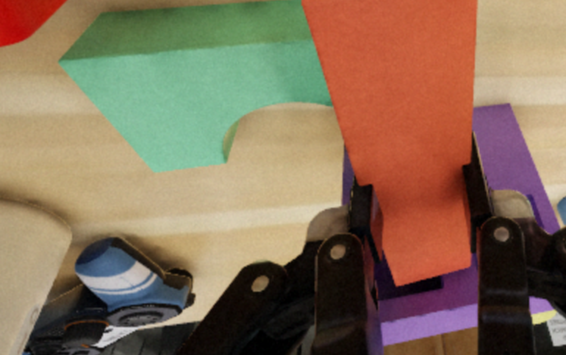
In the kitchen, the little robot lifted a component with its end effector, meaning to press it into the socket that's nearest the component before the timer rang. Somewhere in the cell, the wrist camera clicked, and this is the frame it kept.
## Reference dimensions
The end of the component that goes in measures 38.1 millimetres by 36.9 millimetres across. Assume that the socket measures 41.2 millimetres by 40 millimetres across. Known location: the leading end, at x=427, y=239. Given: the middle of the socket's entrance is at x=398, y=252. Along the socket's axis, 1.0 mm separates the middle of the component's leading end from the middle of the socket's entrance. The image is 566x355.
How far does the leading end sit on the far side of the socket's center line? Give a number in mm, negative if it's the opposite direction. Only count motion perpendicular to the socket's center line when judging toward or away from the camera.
+3.5

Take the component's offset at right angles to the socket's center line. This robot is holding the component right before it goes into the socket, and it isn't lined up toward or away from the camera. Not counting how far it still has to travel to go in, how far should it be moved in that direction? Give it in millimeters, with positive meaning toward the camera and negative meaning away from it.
+3.5 mm
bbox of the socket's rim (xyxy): [357, 209, 445, 305]
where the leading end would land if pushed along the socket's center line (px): x=427, y=240

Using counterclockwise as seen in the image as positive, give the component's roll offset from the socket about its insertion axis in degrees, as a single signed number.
3

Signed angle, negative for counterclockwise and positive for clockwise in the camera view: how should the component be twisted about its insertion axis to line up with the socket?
3°
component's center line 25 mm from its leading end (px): x=423, y=215

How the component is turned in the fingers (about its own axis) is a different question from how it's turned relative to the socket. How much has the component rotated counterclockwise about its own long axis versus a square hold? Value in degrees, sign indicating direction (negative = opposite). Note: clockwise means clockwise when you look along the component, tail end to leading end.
+7

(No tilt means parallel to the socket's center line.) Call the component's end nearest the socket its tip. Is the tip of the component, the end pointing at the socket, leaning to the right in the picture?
Yes

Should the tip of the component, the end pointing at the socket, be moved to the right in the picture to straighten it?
No
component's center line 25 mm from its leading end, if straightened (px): x=425, y=213

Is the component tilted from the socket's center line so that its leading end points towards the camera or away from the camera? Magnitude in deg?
1 degree away

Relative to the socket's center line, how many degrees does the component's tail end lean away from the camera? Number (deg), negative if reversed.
-1
